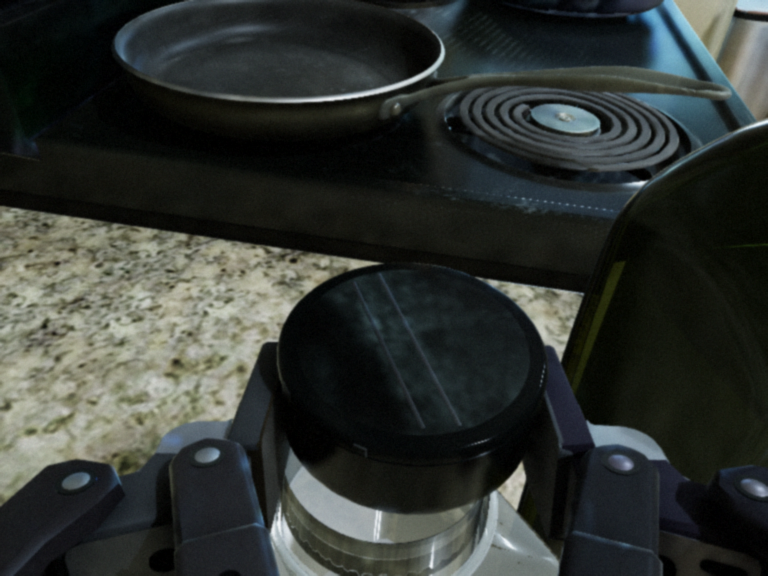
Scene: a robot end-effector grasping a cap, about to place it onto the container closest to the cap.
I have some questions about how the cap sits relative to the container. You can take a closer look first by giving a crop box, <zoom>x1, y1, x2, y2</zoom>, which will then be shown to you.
<zoom>170, 146, 600, 576</zoom>
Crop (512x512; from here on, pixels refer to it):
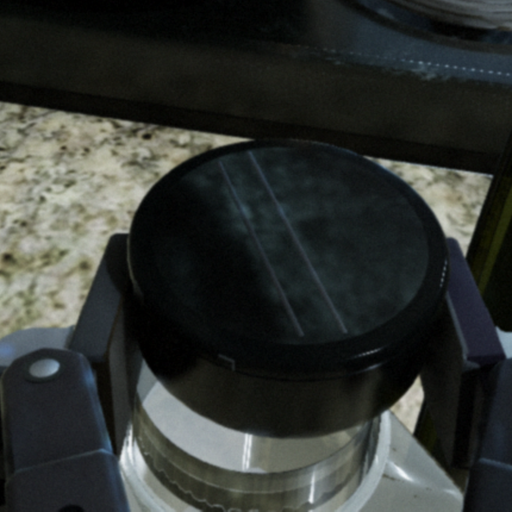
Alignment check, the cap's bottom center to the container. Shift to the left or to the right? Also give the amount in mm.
Left, 4 mm
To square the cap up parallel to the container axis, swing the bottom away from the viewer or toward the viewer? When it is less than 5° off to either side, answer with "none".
none
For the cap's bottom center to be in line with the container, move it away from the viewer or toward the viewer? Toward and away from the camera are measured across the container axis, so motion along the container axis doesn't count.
Toward
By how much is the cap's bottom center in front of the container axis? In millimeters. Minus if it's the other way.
-5
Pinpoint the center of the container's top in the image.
(256, 359)
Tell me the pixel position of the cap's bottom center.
(281, 307)
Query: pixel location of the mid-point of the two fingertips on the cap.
(281, 270)
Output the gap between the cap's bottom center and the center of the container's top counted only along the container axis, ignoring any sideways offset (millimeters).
9 mm
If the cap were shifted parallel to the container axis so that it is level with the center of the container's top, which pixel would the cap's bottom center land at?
(278, 338)
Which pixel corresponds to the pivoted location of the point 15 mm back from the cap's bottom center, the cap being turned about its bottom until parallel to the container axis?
(288, 249)
